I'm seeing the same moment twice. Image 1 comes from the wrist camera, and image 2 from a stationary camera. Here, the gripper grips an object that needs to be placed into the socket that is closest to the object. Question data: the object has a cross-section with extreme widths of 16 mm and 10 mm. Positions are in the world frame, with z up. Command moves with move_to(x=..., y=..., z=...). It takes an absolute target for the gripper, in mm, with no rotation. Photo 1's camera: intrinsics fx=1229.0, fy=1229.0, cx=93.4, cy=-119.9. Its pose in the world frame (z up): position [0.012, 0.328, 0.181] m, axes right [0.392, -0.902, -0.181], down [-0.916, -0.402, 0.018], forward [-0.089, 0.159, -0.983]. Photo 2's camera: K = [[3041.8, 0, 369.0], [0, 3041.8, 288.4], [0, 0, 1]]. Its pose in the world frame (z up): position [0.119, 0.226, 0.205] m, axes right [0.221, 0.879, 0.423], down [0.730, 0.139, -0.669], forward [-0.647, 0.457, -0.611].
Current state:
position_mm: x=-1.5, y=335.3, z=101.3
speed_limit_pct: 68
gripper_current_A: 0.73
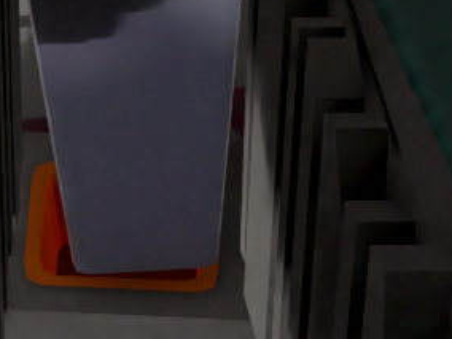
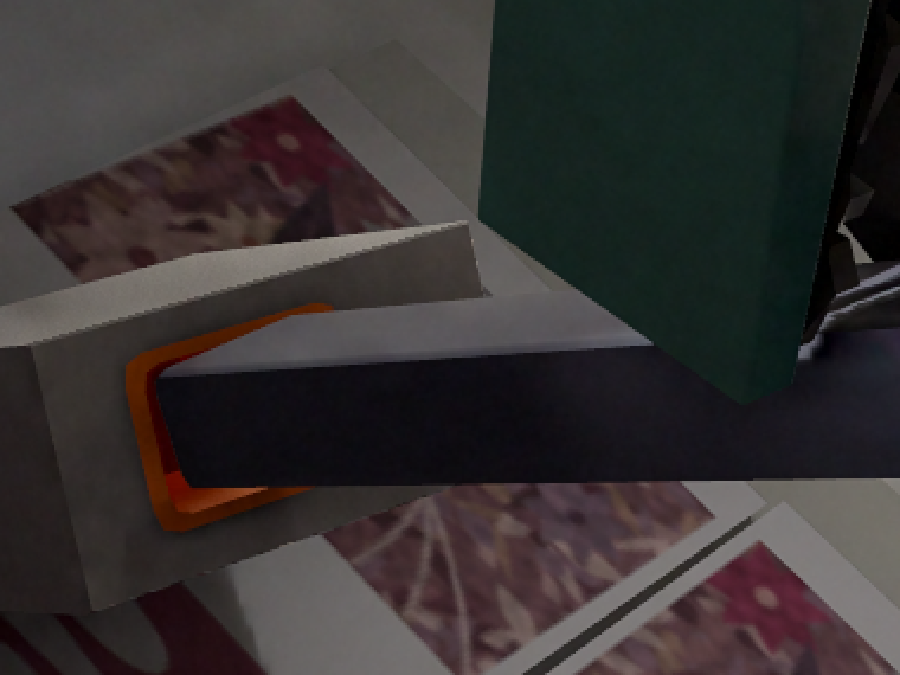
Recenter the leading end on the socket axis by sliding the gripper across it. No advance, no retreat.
move_to(x=-1.2, y=338.2, z=100.5)

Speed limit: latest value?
68%
